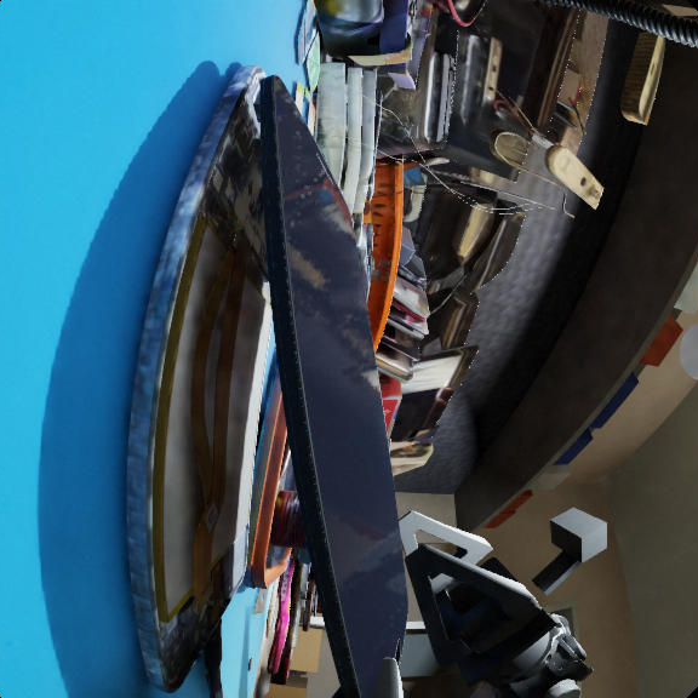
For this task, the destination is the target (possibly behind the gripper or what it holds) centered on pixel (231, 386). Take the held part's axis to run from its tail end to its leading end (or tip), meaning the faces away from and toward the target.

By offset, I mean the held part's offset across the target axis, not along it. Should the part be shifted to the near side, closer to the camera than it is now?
No
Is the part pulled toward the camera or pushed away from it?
pulled
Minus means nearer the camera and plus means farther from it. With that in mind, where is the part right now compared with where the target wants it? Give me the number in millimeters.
-5 mm
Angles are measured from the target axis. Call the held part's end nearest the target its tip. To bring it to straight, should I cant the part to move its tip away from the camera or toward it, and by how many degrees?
Tip toward the camera, 16°
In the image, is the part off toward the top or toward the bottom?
Bottom
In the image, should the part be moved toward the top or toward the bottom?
Top
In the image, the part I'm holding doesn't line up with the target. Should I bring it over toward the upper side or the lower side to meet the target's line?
upper
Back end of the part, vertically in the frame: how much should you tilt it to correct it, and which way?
14°, down
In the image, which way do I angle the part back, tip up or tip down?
Tip up
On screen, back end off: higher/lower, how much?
Higher, 14°
